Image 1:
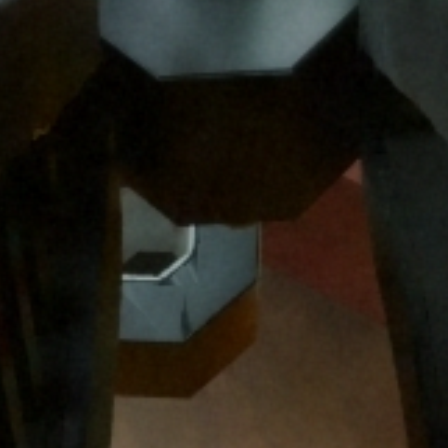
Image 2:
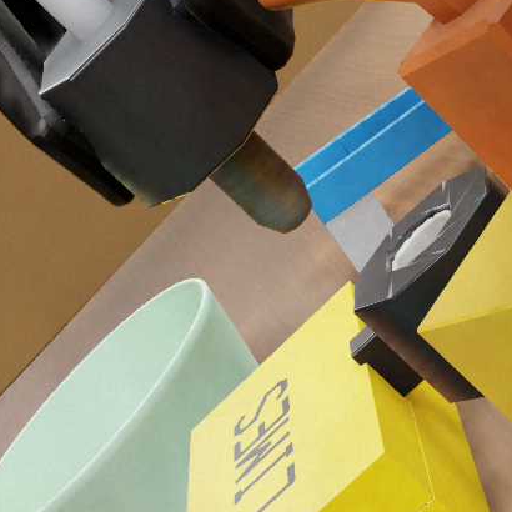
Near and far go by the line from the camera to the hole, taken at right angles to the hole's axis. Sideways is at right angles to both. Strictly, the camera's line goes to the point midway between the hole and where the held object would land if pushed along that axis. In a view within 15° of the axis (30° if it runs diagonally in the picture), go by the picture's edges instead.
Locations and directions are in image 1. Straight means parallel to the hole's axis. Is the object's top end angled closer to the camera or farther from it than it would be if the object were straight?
It's angled farther from the camera.

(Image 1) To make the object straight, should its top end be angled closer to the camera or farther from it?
It should be angled closer to the camera.

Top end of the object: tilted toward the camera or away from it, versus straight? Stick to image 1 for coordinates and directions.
Away

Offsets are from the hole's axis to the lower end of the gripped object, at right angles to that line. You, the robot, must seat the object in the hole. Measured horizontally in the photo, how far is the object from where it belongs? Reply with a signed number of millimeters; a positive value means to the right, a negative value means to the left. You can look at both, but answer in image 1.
+8 mm

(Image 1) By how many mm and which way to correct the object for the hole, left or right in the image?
8 mm left

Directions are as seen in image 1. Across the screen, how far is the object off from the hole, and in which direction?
8 mm to the right

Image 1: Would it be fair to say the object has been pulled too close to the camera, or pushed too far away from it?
pulled

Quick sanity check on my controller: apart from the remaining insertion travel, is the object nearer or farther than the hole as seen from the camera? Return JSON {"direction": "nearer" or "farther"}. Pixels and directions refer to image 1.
{"direction": "nearer"}

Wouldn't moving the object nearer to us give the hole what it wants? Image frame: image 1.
No
